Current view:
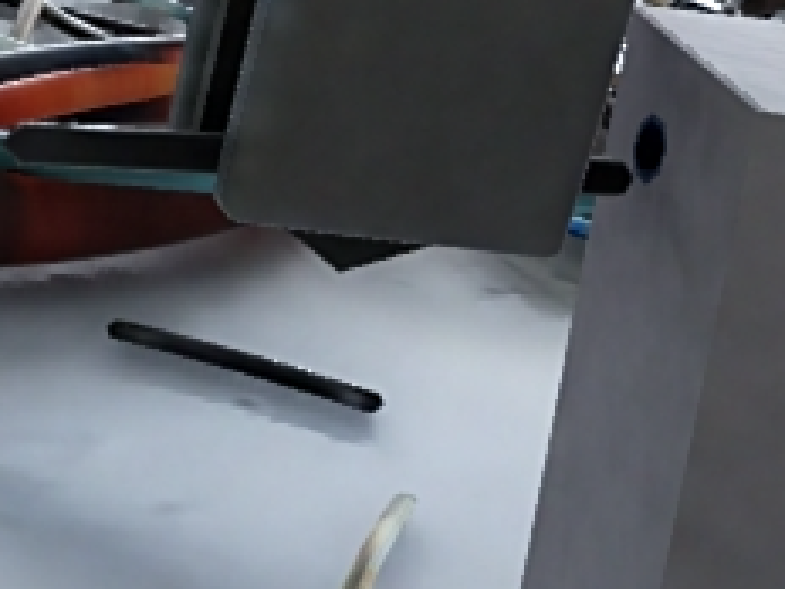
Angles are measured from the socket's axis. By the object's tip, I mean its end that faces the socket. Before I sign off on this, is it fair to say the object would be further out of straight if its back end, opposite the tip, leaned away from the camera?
No
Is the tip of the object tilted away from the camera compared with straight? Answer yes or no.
yes
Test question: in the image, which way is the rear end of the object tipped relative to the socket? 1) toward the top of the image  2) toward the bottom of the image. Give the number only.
2
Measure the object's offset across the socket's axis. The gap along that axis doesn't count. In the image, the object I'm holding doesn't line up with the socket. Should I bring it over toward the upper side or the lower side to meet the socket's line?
upper
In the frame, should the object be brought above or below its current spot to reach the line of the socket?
Above
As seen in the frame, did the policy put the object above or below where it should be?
Below
